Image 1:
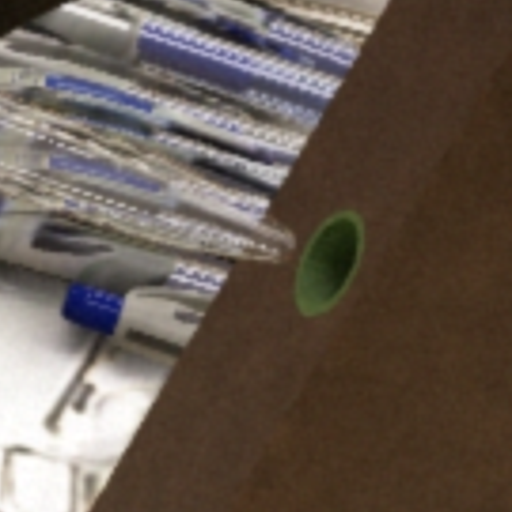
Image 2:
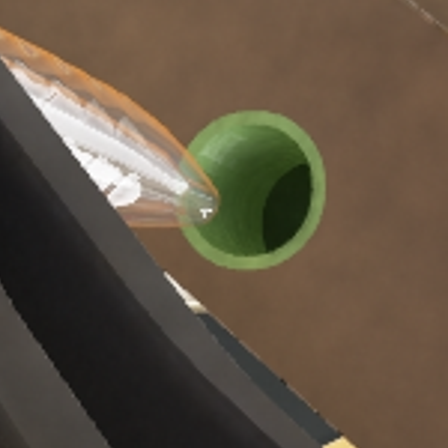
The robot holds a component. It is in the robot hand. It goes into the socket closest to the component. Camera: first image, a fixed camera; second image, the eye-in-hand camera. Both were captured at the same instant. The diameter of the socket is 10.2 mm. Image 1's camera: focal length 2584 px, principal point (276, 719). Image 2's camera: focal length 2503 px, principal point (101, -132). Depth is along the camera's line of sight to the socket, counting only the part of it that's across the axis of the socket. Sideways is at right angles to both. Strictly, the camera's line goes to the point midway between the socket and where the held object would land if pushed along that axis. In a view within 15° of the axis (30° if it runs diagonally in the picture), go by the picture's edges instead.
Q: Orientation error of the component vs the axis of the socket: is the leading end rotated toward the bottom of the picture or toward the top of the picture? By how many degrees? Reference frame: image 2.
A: 1° down

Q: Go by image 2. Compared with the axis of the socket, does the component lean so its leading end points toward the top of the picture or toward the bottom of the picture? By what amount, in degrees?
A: 1° down

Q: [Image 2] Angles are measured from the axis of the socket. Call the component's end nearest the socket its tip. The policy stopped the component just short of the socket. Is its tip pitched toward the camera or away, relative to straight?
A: Its tip is pitched toward the camera.
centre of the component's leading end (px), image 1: (286, 247)
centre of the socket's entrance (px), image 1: (328, 262)
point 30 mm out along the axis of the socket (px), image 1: (95, 152)
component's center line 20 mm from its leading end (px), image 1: (121, 186)
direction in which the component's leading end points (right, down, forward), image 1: [0.83, 0.21, 0.51]
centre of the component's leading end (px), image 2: (197, 202)
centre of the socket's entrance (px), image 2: (249, 189)
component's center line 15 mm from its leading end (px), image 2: (107, 160)
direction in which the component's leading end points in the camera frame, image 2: [0.44, 0.30, 0.84]
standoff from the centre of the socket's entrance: 6.8 mm
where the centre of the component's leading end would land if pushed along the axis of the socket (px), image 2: (229, 215)
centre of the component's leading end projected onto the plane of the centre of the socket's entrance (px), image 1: (337, 271)

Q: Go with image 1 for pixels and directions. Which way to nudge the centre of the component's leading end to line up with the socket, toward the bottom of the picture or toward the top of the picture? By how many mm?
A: 0.4 mm up

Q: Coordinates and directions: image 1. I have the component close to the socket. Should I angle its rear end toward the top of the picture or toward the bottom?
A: Top
